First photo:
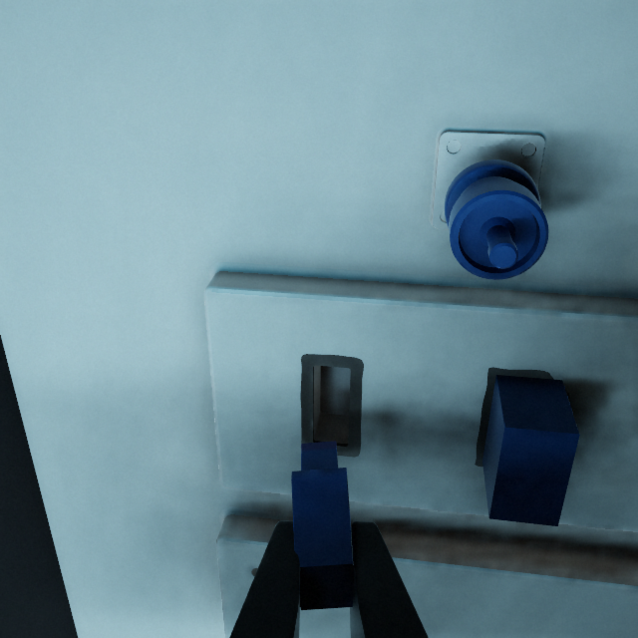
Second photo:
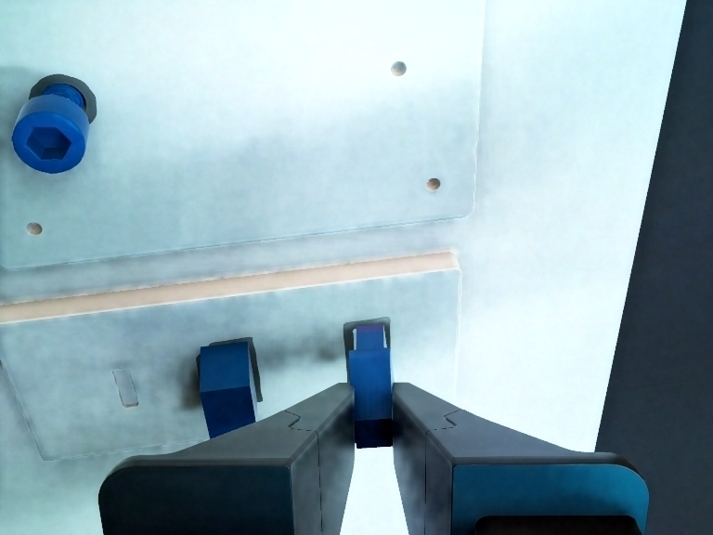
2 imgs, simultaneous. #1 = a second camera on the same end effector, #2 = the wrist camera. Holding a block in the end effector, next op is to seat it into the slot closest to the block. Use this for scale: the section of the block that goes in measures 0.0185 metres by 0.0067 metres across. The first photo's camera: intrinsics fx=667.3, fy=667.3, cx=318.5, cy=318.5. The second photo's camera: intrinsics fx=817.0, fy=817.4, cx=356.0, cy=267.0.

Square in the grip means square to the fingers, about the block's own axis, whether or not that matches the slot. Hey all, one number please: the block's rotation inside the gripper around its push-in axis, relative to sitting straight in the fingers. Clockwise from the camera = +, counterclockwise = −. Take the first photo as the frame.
-6°

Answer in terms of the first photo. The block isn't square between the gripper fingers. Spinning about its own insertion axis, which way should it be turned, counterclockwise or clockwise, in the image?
clockwise

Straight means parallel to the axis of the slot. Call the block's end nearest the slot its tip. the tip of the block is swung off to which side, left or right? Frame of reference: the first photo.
left

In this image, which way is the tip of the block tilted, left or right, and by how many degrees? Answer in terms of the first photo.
Left, 9 degrees

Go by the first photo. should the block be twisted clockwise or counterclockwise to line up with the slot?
clockwise

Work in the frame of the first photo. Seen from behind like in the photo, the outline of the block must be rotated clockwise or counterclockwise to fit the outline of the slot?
clockwise

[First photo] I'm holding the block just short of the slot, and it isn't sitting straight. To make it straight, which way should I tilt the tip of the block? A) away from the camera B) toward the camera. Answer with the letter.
B

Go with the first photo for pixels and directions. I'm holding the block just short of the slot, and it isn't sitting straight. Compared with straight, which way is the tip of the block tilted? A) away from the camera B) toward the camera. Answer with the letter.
A

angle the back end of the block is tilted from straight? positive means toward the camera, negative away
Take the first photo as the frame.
+3°

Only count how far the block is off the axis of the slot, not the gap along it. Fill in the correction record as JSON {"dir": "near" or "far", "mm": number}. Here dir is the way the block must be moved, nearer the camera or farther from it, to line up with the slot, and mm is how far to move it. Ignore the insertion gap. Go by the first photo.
{"dir": "near", "mm": 10}
